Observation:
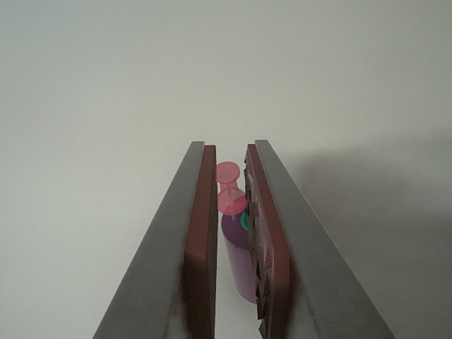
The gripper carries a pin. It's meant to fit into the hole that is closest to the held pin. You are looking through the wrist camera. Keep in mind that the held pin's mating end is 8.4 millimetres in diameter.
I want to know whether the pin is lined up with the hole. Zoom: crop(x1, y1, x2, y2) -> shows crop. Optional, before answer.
crop(180, 150, 310, 280)
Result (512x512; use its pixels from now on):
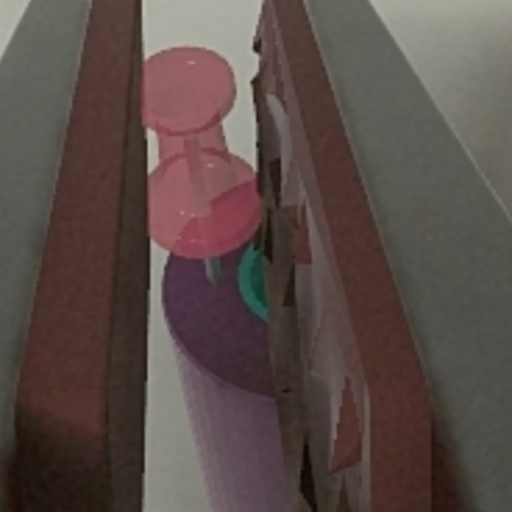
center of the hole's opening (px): (307, 273)
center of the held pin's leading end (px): (217, 292)
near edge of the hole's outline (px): (315, 320)
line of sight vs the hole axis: 39°
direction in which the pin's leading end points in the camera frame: [0.12, 0.71, 0.69]
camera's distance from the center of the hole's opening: 9.2 cm
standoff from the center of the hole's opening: 2.5 mm
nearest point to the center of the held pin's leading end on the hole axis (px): (305, 253)
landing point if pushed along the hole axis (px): (221, 312)
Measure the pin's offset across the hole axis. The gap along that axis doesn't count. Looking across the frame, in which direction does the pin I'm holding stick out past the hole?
To the left.
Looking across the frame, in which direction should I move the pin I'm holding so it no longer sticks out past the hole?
To the right.
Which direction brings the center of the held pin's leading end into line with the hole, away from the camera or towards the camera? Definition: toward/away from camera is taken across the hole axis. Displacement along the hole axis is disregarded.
away
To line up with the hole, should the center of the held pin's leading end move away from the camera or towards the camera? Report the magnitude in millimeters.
away, 2.9 mm
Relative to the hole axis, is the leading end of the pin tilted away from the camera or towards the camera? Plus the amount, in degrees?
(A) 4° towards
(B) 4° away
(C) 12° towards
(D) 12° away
B
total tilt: 4°
